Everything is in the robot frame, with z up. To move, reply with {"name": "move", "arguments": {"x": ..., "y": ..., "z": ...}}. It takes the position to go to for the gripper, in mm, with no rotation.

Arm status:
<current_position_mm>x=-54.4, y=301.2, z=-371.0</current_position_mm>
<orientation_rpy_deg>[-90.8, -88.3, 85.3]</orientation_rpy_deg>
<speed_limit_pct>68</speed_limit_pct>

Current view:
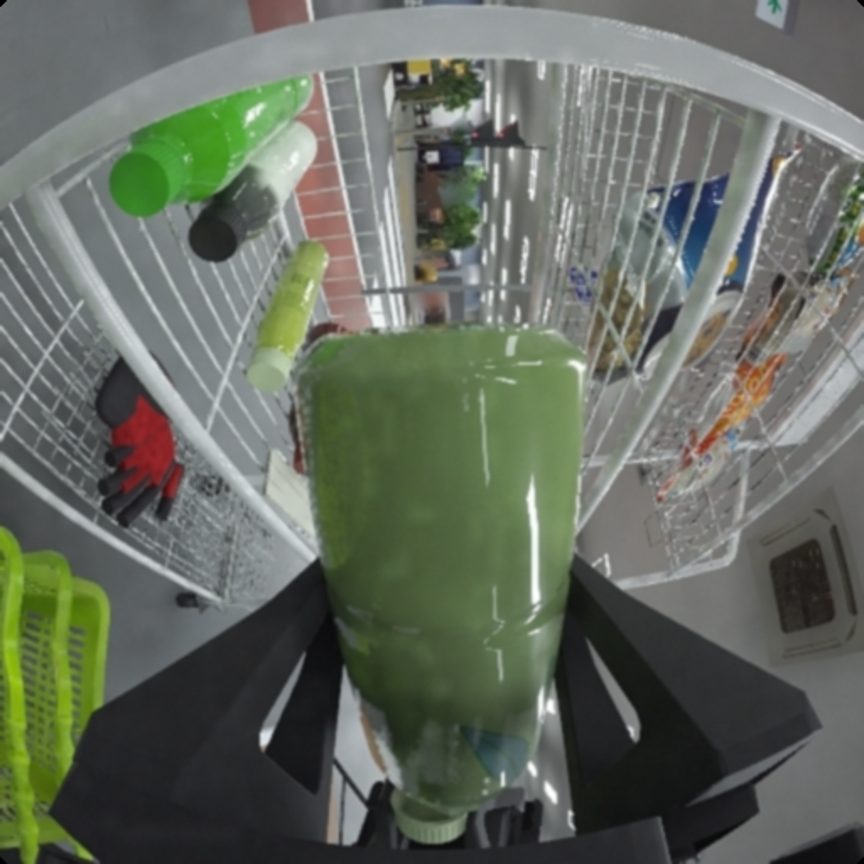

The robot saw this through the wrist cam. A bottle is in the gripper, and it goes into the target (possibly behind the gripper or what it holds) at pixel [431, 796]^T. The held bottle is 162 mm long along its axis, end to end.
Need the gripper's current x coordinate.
-54.4

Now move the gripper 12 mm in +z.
{"name": "move", "arguments": {"x": -54.4, "y": 301.2, "z": -359.0}}
